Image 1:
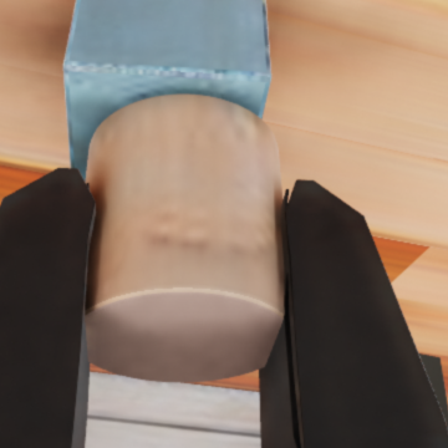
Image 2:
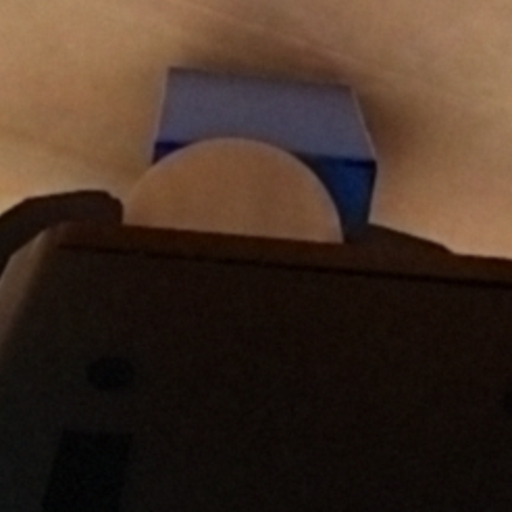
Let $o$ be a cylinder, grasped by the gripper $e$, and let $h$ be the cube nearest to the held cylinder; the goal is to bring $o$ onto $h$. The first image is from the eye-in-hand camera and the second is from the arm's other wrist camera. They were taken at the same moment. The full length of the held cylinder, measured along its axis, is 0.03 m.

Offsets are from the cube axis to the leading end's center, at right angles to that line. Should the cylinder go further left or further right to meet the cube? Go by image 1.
left

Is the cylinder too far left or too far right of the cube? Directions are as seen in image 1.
right

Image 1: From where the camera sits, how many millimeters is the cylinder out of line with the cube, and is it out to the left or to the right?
3.3 mm, to the right

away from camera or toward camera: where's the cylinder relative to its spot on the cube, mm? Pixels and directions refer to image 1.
away from camera, 2.5 mm

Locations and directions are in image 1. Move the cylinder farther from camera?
No
